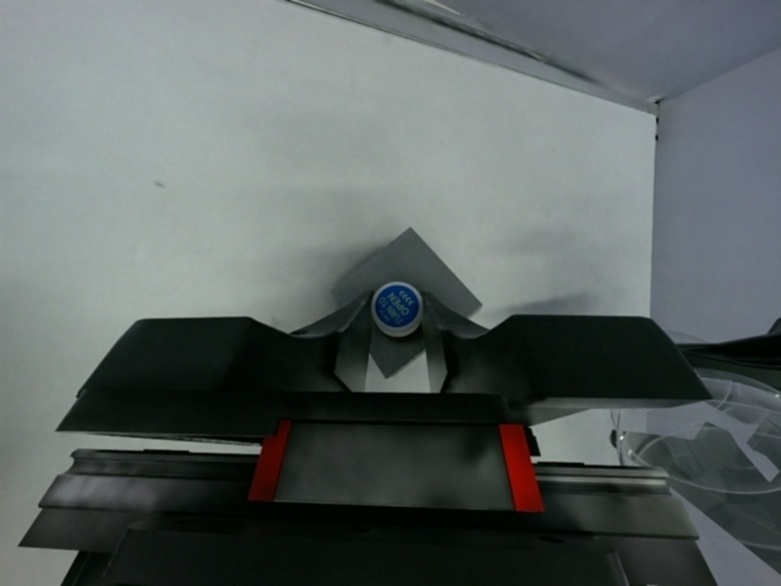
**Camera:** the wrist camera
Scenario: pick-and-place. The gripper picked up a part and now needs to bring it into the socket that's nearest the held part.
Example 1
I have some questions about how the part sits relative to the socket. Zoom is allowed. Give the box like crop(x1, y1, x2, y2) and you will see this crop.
crop(360, 260, 460, 360)
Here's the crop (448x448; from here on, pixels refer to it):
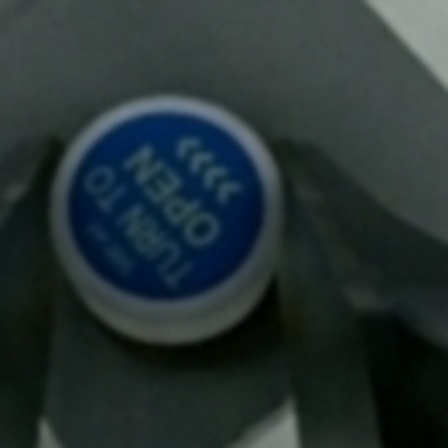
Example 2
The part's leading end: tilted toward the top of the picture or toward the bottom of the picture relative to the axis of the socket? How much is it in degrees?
down, 4°
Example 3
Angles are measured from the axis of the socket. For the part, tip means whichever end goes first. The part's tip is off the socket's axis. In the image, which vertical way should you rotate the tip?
Up
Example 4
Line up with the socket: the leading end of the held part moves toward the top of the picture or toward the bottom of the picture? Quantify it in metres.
up, 0.002 m
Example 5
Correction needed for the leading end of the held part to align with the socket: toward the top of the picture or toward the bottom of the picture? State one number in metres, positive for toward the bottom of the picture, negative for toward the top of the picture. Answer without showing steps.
-0.002
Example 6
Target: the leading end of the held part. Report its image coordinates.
(170, 235)
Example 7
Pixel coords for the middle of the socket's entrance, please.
(189, 241)
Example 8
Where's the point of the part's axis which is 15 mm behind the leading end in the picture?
(165, 205)
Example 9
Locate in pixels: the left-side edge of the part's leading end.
(63, 234)
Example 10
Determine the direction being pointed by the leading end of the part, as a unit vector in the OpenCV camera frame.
[0.07, 0.33, 0.94]
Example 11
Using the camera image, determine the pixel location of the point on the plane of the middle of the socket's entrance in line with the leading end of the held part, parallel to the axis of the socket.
(197, 255)
